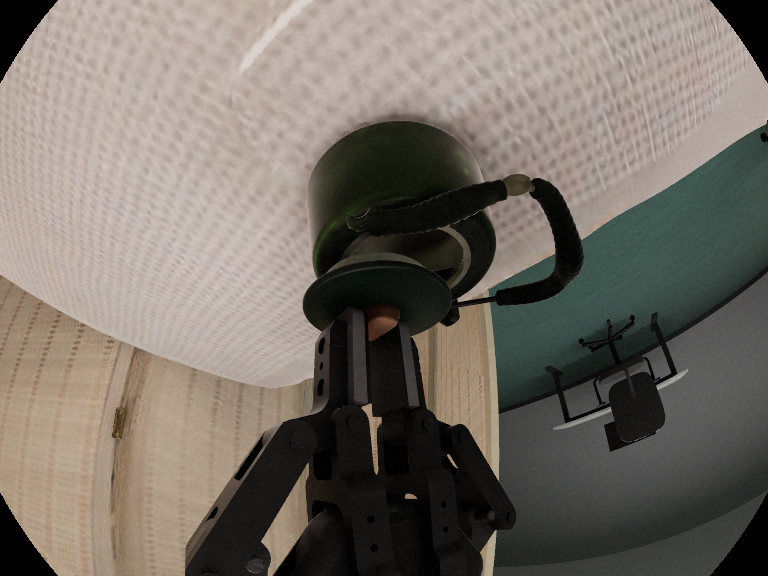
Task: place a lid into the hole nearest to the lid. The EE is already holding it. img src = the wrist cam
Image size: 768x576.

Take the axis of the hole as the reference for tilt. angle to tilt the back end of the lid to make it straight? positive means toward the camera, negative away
+2°
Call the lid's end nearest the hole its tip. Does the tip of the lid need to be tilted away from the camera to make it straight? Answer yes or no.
yes
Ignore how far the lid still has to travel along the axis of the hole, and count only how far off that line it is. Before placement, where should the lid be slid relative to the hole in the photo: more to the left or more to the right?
It should be slid more to the right.
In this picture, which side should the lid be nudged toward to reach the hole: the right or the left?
It should be nudged toward the right.
